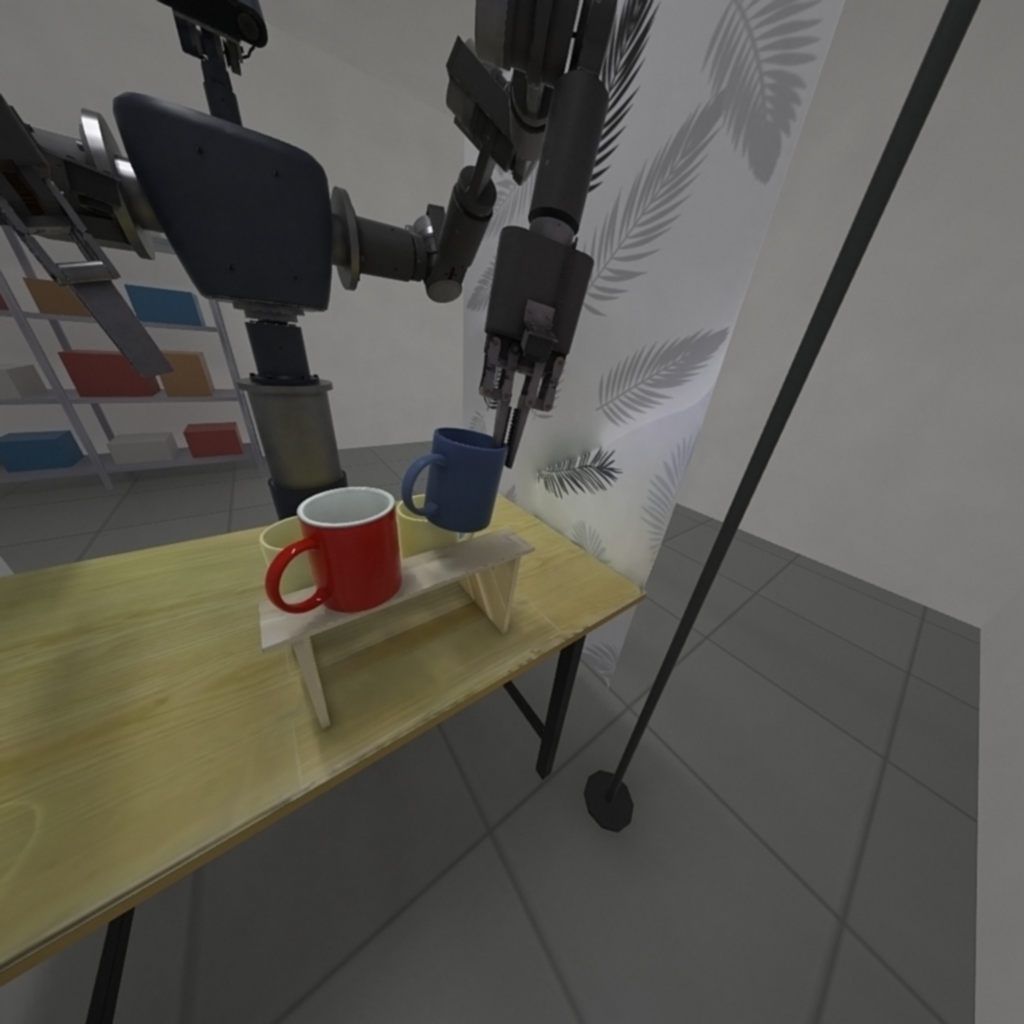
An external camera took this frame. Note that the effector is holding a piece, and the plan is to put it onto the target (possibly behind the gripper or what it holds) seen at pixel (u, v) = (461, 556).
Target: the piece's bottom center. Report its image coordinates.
(457,517)

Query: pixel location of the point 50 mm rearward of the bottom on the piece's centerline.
(464,478)

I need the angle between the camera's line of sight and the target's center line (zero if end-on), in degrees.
55°

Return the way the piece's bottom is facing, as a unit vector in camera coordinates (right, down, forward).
[-0.23, 0.89, 0.40]

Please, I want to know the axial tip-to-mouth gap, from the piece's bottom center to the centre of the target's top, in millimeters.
50.8 mm

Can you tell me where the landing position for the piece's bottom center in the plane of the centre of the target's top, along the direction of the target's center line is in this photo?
(457,552)

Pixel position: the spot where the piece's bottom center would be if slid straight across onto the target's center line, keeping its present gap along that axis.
(461,520)

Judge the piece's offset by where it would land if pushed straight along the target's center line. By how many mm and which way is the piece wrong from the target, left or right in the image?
5.2 mm left

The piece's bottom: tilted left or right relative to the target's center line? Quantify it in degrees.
left, 9°

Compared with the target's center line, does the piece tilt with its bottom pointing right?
no

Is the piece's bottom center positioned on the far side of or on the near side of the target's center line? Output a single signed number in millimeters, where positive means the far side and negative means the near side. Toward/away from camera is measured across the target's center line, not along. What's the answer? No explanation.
9.0

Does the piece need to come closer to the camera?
Yes.
